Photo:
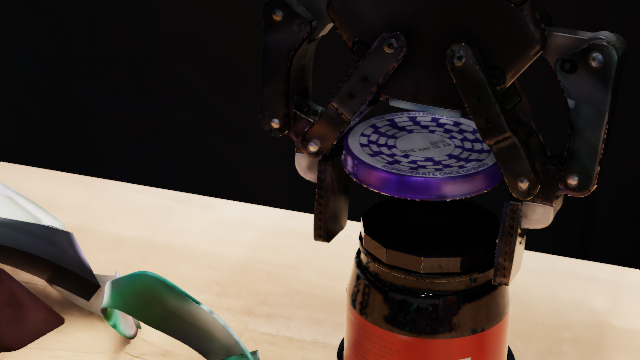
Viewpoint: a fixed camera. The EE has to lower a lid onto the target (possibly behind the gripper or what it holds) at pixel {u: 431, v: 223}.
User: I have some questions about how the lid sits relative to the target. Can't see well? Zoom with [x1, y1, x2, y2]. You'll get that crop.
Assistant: [250, 10, 560, 320]
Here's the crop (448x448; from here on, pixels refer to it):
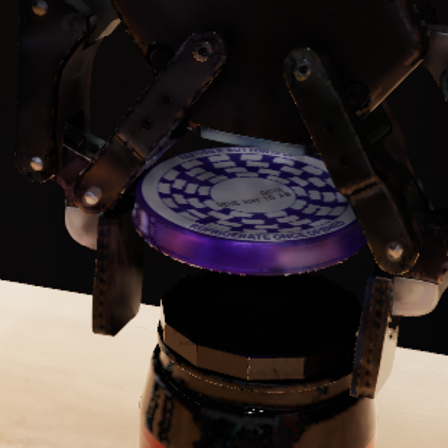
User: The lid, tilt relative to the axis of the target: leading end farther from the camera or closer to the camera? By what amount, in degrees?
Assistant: farther, 1 degree
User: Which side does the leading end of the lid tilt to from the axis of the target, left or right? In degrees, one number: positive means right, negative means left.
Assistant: 0
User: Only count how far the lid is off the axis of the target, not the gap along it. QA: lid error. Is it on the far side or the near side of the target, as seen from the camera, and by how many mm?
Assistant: Near side, 4 mm
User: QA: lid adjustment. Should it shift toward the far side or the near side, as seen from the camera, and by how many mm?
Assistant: Far side, 4 mm
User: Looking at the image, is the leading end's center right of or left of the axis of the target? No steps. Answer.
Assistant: left
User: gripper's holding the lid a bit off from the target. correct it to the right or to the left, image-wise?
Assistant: to the right
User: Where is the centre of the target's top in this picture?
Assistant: (262, 308)
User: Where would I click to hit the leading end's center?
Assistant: (251, 220)
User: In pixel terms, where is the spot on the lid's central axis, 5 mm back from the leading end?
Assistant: (252, 204)
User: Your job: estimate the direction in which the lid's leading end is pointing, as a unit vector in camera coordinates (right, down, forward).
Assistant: [-0.01, 0.89, 0.45]
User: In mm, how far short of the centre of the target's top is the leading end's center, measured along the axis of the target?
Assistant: 29 mm
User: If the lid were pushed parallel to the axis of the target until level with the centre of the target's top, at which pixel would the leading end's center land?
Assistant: (246, 313)
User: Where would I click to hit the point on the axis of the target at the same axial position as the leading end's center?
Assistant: (267, 216)
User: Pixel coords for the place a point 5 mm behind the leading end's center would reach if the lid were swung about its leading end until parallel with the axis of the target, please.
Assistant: (252, 204)
